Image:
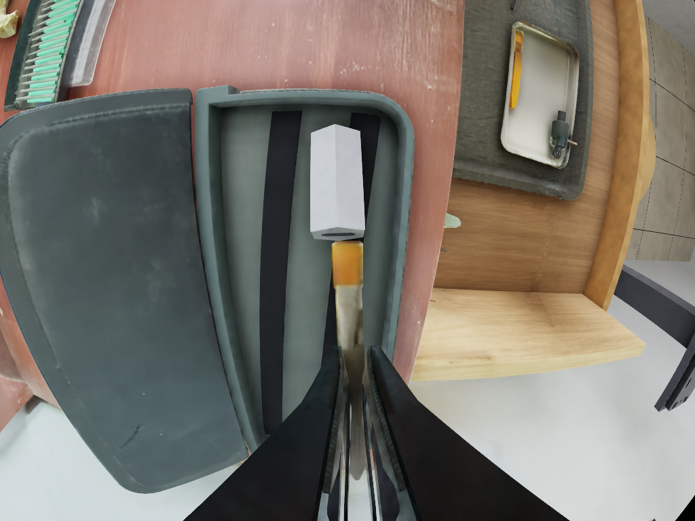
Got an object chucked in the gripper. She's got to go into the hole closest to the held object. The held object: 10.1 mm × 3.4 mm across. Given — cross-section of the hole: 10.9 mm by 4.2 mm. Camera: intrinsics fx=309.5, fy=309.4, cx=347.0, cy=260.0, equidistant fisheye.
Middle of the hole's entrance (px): (338, 234)
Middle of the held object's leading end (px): (347, 241)
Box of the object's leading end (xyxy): [331, 240, 362, 241]
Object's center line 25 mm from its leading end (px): (350, 318)
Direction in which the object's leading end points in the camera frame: [-0.04, -1.00, 0.05]
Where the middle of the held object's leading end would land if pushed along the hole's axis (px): (347, 234)
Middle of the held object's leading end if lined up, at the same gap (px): (338, 241)

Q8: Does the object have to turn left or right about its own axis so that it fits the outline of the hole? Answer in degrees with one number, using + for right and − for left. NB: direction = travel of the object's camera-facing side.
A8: -15

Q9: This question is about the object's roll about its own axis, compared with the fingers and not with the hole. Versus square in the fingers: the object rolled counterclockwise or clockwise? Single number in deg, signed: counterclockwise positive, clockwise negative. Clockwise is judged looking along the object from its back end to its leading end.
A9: -15

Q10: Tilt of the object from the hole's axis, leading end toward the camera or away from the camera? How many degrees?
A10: 6° toward

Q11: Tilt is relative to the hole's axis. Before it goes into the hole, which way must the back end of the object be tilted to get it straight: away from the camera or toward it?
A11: The back end must be tilted 6° toward the camera.

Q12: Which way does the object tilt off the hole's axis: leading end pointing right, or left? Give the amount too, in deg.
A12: 0°
